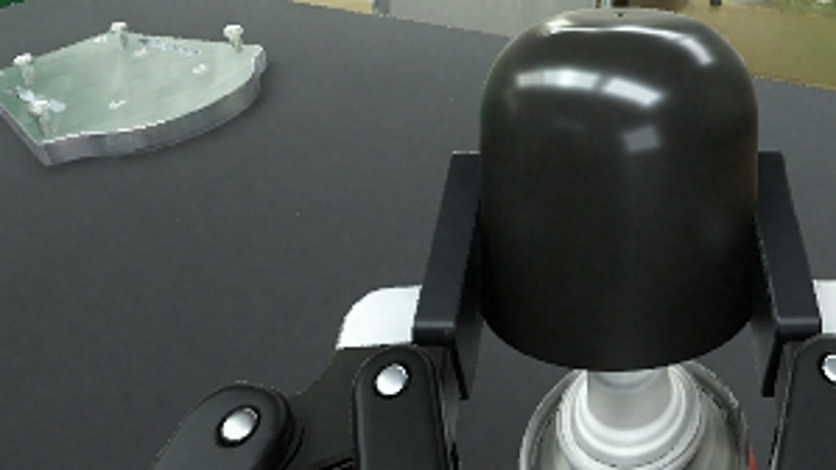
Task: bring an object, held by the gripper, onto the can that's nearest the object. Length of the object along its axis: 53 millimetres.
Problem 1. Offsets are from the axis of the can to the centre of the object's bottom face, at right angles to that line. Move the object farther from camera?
Yes

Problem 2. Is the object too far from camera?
No

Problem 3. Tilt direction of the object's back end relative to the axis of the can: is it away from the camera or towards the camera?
away

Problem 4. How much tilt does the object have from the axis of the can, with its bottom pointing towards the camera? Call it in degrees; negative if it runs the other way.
13

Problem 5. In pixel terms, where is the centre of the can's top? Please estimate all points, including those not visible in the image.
[625, 357]

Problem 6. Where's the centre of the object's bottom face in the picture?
[619, 286]

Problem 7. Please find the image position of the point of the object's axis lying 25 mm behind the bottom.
[619, 160]

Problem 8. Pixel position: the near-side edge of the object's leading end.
[632, 372]

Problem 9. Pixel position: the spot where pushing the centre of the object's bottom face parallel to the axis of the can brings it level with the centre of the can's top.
[628, 376]

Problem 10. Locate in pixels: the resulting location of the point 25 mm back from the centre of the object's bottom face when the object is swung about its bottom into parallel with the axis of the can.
[608, 175]
